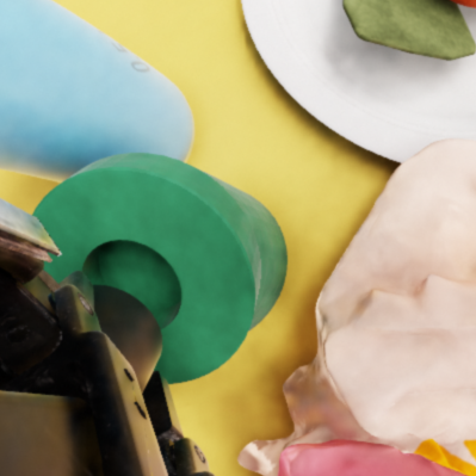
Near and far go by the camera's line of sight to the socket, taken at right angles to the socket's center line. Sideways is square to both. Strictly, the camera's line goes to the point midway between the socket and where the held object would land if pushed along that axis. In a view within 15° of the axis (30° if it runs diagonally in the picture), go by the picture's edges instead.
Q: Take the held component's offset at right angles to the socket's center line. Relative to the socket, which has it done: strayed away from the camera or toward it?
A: away
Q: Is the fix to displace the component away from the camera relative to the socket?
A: No
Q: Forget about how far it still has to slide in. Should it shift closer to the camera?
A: Yes
